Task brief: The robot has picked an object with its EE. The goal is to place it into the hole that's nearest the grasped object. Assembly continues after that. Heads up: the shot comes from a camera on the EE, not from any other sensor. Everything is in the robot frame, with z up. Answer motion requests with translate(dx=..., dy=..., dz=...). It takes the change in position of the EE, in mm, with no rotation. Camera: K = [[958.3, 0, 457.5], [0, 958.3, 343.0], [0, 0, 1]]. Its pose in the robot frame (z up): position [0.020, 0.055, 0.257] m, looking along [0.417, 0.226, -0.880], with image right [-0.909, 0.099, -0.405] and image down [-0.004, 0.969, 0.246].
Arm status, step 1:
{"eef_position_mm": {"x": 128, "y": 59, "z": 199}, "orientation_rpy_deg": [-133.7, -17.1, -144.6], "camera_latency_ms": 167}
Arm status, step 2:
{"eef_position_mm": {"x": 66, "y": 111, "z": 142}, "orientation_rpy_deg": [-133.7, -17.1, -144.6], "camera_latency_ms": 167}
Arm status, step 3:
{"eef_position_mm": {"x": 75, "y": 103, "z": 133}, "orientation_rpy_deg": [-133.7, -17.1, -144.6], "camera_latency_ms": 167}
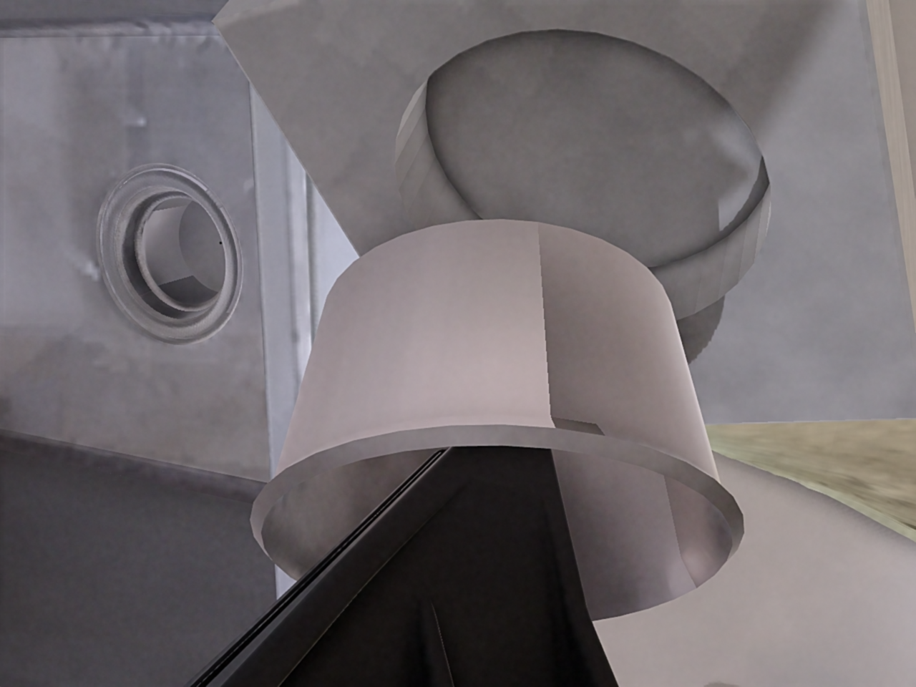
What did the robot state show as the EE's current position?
{"x": 75, "y": 103, "z": 133}
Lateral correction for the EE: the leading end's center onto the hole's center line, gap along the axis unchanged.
translate(dx=-11, dy=-8, dz=5)
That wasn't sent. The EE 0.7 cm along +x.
translate(dx=7, dy=0, dz=0)
